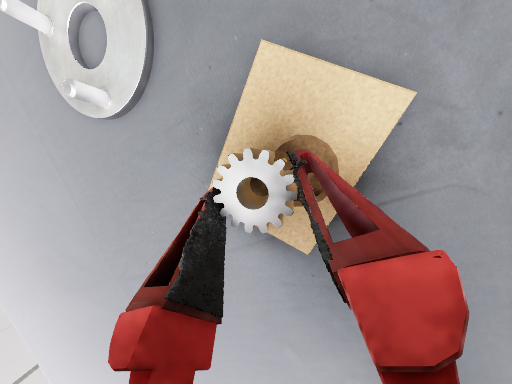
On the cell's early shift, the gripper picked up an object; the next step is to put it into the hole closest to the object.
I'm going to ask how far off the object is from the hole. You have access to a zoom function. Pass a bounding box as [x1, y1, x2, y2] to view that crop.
[150, 60, 400, 310]
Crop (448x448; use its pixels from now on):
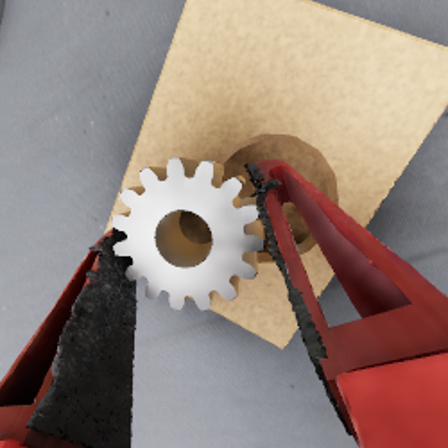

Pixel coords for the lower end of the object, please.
(200, 222)

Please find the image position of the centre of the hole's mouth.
(266, 201)

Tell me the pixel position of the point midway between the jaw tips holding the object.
(191, 212)

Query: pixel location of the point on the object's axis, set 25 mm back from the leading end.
(183, 239)

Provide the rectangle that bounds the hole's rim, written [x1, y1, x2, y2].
[204, 133, 338, 262]

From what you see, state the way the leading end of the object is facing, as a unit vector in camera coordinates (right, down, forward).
[0.22, -0.23, 0.95]

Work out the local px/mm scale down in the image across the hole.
2.8

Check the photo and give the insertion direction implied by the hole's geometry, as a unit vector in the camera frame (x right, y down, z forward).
[0.26, -0.19, 0.95]

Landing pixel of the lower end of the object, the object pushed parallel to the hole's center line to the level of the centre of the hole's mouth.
(205, 219)

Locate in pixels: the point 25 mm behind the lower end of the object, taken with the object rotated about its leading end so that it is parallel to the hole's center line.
(179, 236)

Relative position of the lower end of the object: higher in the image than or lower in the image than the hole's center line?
lower

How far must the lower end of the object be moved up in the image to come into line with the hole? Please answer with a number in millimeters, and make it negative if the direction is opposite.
+7

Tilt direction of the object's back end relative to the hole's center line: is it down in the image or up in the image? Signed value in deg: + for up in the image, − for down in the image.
-2
